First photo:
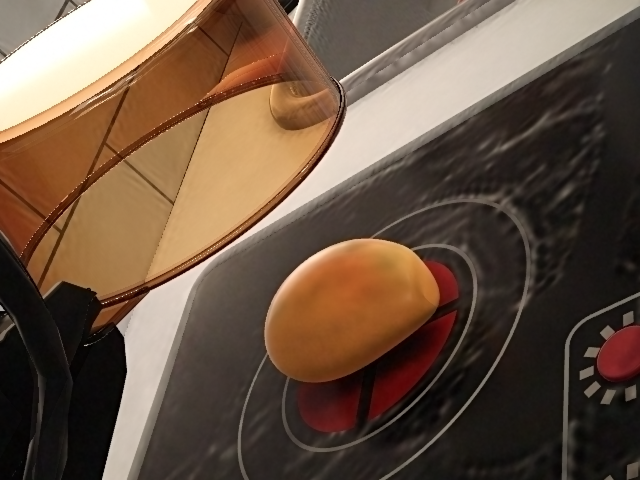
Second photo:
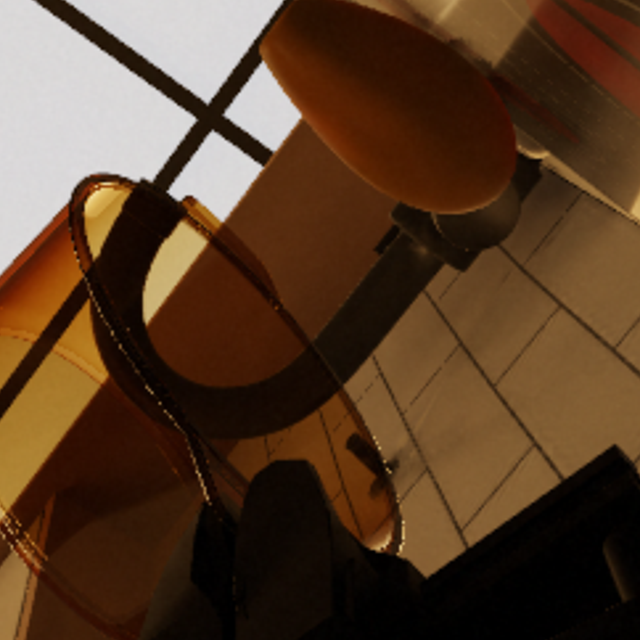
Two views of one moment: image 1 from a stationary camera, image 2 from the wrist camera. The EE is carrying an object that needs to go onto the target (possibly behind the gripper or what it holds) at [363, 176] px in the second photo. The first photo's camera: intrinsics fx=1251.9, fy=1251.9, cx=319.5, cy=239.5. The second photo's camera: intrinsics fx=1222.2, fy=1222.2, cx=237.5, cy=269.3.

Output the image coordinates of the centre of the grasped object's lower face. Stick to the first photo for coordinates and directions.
[178, 188]

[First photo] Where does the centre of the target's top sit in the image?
[302, 281]

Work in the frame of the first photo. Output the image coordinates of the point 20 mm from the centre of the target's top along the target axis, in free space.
[243, 228]

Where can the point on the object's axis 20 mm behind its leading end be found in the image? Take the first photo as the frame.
[129, 115]

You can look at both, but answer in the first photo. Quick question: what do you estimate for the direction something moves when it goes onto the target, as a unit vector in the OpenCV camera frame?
[0.66, 0.62, 0.42]

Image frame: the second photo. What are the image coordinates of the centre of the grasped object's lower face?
[248, 357]

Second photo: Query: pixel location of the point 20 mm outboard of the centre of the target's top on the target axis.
[293, 268]

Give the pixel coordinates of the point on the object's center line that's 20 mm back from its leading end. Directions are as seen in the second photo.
[166, 424]

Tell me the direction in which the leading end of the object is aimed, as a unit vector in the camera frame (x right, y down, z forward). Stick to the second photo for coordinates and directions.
[0.74, -0.62, -0.26]

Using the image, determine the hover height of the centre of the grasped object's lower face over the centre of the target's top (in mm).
37.3

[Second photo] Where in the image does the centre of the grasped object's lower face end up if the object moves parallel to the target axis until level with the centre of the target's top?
[379, 188]

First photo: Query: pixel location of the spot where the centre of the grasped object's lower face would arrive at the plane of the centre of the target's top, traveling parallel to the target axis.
[292, 289]

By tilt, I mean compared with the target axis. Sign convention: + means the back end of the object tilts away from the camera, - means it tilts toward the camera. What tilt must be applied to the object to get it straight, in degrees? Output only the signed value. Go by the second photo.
-4

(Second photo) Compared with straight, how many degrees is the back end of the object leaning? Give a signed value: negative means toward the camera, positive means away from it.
+4°

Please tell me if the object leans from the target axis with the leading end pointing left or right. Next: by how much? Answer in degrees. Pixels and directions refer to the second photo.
13° right

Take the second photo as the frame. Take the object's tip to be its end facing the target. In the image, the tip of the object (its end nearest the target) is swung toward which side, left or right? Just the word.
right
